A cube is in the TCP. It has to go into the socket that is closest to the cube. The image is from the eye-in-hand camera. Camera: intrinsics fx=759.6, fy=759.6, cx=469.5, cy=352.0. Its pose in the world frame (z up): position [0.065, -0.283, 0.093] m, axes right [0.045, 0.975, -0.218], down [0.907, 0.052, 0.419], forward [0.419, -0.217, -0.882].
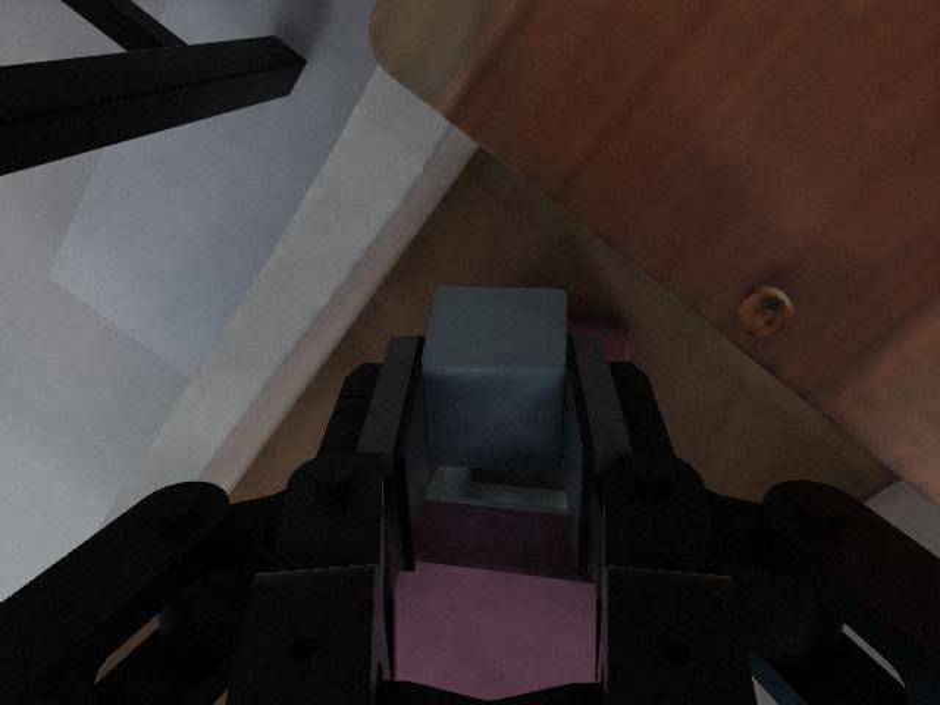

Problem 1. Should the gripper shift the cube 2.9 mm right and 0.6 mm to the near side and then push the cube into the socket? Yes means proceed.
No. Swing the cube's rear end 13.8° to the far side, pivoting on its leading end. Twist it 7.0° clockwise, as seen from its rear end. Then make that move, and slide it straight in.

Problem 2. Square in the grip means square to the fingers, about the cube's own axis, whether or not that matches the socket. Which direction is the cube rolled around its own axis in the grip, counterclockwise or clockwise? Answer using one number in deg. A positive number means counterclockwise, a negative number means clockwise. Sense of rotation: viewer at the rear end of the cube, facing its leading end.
-3.9

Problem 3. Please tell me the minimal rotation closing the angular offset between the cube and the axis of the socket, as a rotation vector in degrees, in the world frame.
[0, -13, 3]

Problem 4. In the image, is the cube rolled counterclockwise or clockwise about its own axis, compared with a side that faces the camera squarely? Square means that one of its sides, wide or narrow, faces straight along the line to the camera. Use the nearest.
clockwise

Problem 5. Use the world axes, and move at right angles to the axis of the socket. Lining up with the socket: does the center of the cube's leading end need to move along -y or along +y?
+y

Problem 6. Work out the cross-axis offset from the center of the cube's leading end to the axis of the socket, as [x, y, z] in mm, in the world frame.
[0.0, 3.0, 0.1]
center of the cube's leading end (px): (498, 424)
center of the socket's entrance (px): (514, 463)
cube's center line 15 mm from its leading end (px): (497, 364)
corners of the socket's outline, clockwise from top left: (466, 425), (585, 435), (572, 509), (434, 494)
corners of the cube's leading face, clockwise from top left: (444, 381), (561, 385), (561, 474), (428, 468)
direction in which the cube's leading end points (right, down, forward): [0.04, 0.78, 0.62]
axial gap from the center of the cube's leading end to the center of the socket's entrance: 8.4 mm
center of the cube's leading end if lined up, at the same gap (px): (513, 426)
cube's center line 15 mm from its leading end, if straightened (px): (496, 354)
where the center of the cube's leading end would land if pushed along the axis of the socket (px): (499, 461)
